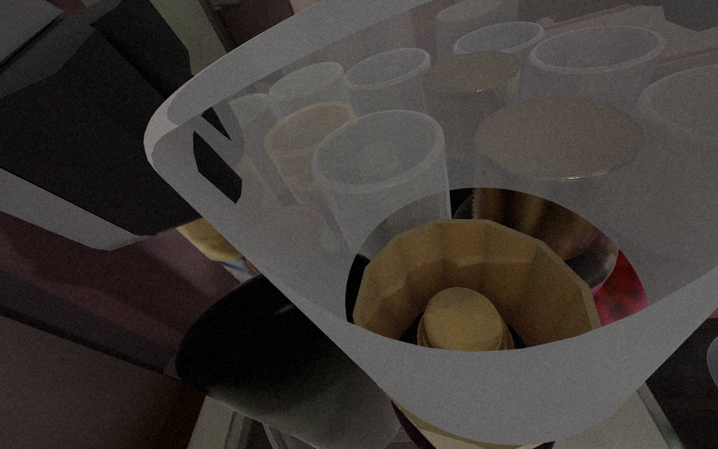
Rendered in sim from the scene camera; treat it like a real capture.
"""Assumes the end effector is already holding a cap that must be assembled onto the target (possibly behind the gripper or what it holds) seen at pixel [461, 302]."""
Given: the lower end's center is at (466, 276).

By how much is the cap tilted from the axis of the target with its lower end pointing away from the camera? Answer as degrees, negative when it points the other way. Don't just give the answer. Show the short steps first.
If it were straight, the cap would be seen about 30° from end-on
It's seen about 31° from end-on
Its upper end leans 31 - 30 = 1° further from the camera, so its lower end points nearer to the camera
Final answer: -1

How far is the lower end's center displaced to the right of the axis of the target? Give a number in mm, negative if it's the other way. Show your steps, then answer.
Lower end at (466, 276), target at (461, 302)
Gap along the axis ≈ 3.8 mm
Pushed straight on, it lands at (466, 286)
Its miss has a component of 5.4 px to the right
Scale that way ≈ 5.57 px/mm
Offset = 5.4 / 5.57 = 1.0 mm
Final answer: 1.0

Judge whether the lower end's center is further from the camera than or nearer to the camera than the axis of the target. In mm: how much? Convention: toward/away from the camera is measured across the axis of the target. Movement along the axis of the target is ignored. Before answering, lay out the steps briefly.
Lower end at (466, 276), target at (461, 302)
Gap along the axis ≈ 3.8 mm
Pushed straight on, it lands at (466, 286)
Its miss has a component of 16.5 px further from the camera
Scale that way ≈ 4.79 px/mm
Offset = 16.5 / 4.79 = 3.4 mm
Final answer: further, 3.4 mm

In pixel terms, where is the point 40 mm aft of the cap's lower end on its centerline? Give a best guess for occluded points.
(428, 53)

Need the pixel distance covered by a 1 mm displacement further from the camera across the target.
5.0

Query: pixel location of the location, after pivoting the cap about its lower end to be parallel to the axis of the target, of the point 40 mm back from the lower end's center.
(468, 46)
